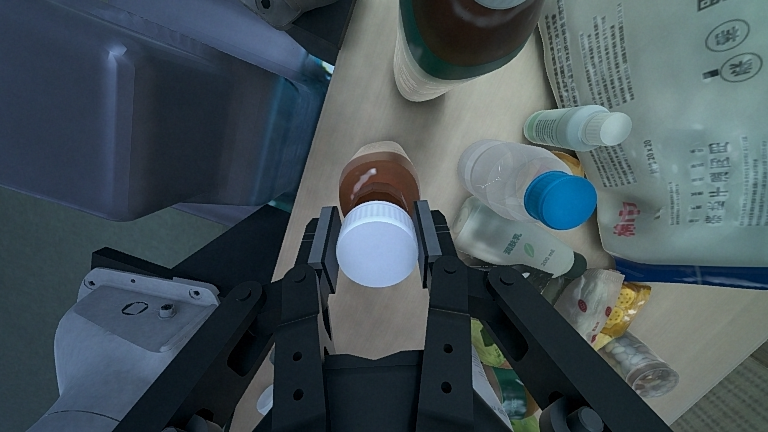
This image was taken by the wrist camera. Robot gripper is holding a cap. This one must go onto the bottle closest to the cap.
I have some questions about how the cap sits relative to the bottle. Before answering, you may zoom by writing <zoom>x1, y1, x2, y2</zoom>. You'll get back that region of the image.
<zoom>290, 150, 450, 310</zoom>
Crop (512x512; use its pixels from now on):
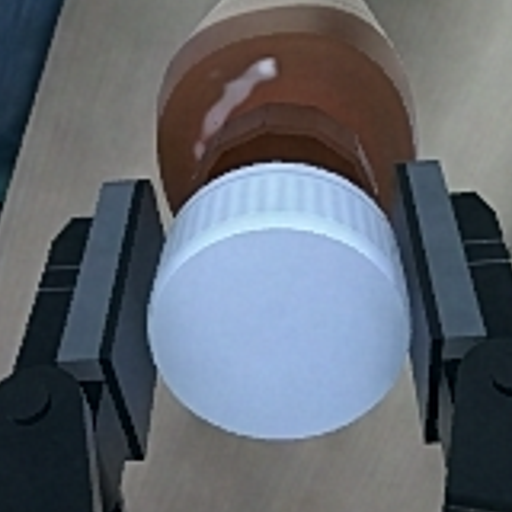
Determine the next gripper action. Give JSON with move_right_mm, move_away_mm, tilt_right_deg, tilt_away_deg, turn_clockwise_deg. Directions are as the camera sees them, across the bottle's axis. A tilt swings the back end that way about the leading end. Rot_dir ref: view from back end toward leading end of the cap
{"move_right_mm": -0.4, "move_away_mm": -6.2, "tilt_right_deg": -1, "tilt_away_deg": -7, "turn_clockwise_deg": 0}
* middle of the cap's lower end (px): (281, 266)
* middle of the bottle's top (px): (282, 218)
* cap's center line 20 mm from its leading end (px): (279, 337)
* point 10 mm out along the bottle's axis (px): (280, 240)
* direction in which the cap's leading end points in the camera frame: [-0.01, -0.46, 0.89]
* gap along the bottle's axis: 5.8 mm
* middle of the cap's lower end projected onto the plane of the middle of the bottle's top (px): (282, 252)
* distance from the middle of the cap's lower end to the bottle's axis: 6.2 mm
